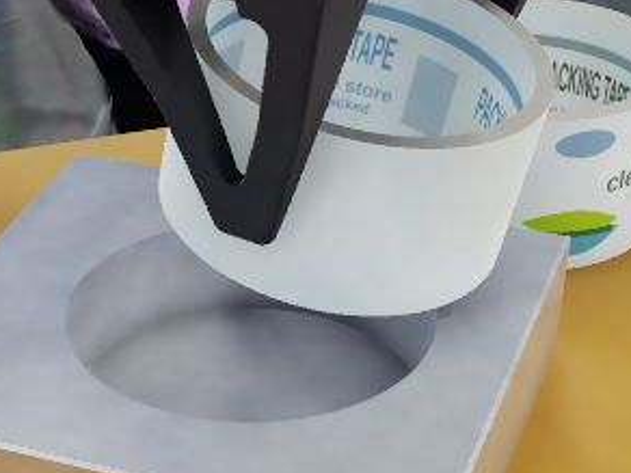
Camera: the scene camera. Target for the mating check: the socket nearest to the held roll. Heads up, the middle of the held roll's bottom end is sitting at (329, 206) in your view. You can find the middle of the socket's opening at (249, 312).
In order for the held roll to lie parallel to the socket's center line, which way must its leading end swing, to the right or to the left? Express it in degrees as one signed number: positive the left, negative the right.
-9.9

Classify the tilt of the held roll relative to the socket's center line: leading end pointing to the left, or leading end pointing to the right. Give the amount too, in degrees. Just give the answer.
Left, 9.9°

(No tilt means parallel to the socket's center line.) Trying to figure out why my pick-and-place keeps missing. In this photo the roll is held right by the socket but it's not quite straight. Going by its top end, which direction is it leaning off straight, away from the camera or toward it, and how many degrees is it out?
Toward the camera, 5.3°

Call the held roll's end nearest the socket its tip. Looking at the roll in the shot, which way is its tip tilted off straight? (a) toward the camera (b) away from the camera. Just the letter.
b

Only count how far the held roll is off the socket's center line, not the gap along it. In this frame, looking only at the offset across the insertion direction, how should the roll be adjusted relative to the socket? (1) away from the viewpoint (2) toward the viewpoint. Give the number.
2

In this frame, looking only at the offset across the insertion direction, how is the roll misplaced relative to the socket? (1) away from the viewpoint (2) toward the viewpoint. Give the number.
1

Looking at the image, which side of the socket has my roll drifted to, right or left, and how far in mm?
Right, 18.8 mm

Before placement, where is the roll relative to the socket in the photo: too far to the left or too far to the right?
It's too far to the right.

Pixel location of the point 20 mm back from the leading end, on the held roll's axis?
(347, 137)

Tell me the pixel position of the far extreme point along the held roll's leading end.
(331, 115)

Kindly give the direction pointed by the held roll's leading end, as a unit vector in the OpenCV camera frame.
[-0.14, 0.71, 0.69]

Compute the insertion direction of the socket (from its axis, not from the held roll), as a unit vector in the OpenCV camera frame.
[0.03, 0.78, 0.62]

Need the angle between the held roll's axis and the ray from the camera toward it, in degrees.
56.7°

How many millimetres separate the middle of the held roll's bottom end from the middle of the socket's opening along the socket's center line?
14.6 mm

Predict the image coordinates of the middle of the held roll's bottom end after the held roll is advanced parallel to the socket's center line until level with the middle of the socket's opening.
(327, 257)

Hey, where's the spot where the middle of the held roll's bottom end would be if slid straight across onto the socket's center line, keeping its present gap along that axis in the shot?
(249, 260)

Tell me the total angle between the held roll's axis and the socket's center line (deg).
11.2°
